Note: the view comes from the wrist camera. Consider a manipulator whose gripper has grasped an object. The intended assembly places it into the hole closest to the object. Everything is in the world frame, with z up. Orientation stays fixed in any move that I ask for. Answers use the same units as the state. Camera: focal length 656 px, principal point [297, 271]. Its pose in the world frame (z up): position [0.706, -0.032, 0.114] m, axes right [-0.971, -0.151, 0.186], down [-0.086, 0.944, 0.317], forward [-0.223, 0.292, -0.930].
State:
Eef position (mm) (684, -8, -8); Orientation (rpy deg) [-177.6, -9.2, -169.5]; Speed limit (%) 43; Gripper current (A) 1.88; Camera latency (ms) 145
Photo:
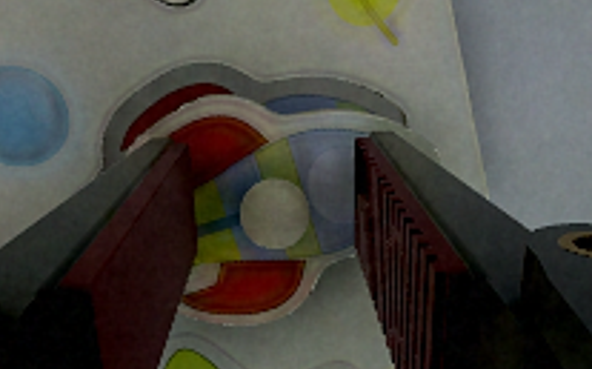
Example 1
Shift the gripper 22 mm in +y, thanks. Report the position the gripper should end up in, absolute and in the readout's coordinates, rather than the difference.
(684, 14, -8)
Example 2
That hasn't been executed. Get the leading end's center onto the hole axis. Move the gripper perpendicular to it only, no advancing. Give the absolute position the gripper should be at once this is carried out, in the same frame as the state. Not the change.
(688, -13, -8)
